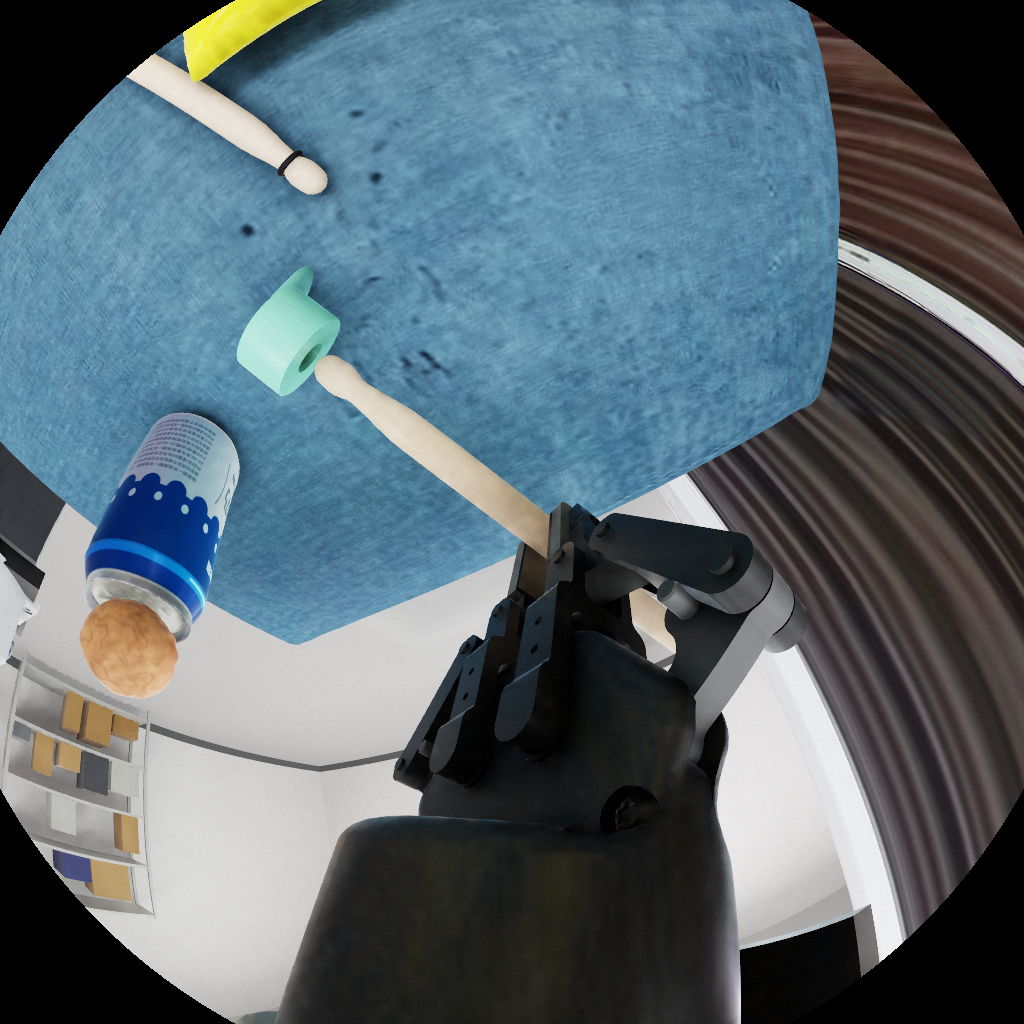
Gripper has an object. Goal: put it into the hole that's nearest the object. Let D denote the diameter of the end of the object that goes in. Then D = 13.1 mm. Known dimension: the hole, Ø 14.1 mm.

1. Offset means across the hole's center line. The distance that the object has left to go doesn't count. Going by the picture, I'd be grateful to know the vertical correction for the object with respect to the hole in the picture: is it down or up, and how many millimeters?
Down, 1 mm
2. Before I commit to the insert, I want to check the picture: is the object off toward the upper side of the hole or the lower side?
It's off toward the upper side in the picture.
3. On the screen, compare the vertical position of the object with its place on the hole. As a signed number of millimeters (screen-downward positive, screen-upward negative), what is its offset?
-1 mm
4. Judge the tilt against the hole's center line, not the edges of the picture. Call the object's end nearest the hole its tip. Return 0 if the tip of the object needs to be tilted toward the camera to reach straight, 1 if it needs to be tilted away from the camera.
0
